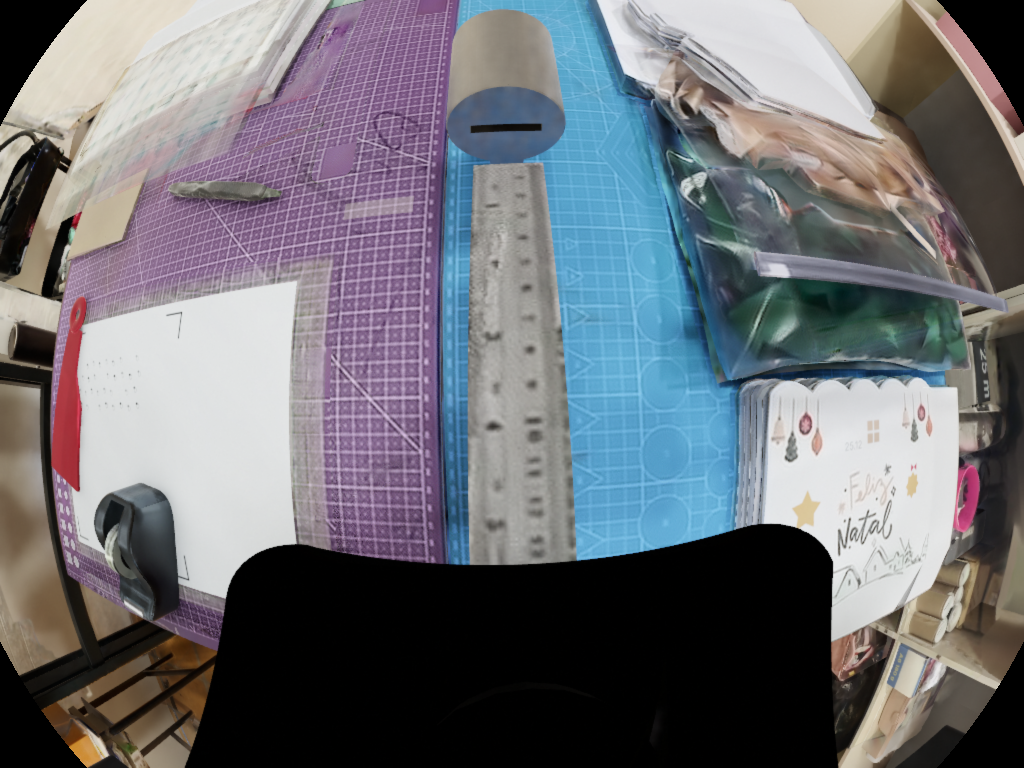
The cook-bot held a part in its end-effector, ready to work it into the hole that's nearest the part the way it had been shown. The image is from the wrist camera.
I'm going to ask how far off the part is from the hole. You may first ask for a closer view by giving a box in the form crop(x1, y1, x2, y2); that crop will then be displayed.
crop(330, 60, 680, 410)
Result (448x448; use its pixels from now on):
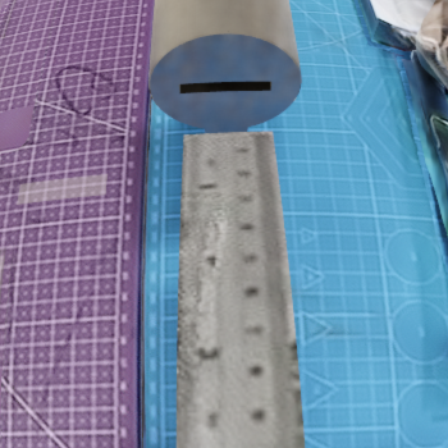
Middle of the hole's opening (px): [225, 86]
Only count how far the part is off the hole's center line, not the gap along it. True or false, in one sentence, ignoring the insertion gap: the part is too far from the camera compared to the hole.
False, it is not too far from the camera.
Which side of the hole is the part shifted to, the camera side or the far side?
The camera side, 4.1 mm.
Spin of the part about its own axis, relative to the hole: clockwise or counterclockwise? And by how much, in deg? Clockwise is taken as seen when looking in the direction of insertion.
Counterclockwise, 1.2°
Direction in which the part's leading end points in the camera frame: [-0.03, -0.95, 0.32]
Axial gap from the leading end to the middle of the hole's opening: 2.38 cm
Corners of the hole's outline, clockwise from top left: [178, 84], [271, 81], [270, 90], [179, 93]
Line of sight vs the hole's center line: 47.1°
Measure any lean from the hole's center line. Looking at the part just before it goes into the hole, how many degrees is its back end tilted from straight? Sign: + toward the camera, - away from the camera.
+13.2°
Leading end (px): [228, 133]
